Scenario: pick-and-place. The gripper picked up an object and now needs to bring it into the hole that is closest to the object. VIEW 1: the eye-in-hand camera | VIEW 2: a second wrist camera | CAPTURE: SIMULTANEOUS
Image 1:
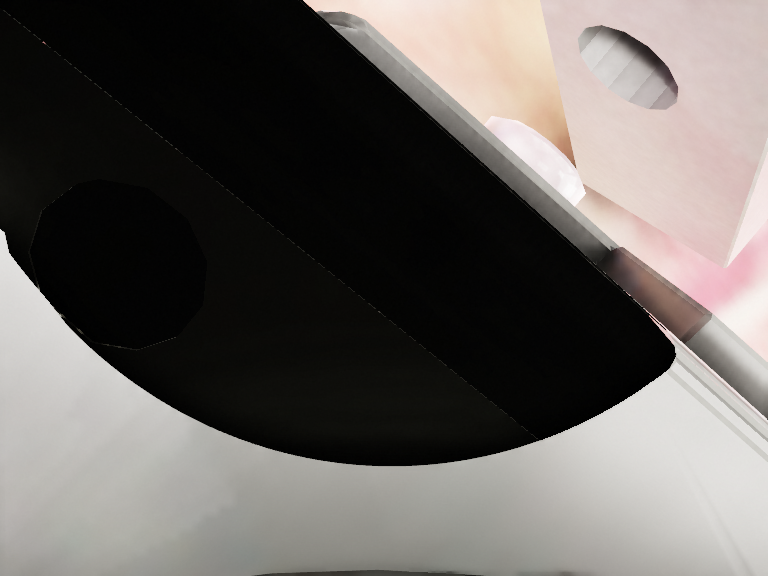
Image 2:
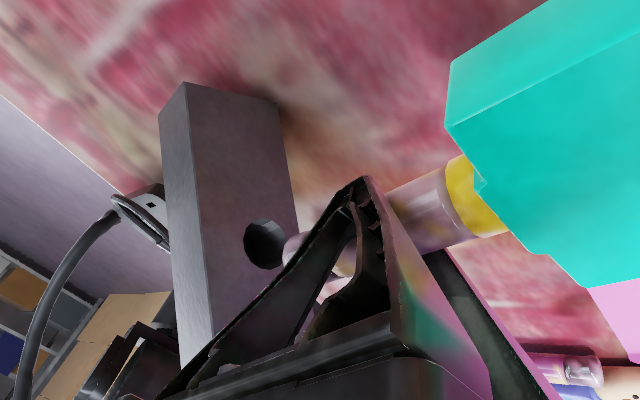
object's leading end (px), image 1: (542, 149)
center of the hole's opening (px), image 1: (626, 69)
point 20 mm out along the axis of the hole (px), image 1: (559, 149)
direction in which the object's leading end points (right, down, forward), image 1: [0.64, -0.76, -0.09]
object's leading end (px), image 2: (302, 262)
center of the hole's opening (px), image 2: (266, 243)
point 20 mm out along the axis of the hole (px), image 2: (293, 232)
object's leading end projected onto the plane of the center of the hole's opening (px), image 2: (264, 273)
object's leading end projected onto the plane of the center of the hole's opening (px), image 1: (639, 33)

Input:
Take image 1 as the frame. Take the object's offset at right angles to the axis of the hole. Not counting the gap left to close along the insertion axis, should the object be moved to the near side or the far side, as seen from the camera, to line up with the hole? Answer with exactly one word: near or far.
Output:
far

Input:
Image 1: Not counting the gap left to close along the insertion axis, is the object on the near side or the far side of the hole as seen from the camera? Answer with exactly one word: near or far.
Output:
near

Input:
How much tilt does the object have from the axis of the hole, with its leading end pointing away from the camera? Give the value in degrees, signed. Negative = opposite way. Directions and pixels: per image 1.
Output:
-4

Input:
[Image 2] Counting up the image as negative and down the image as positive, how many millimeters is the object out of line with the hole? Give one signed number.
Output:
+12 mm

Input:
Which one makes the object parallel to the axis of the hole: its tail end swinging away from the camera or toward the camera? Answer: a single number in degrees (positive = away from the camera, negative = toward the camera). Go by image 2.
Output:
-3

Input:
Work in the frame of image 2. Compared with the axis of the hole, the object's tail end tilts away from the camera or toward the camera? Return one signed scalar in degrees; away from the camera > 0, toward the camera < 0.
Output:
3
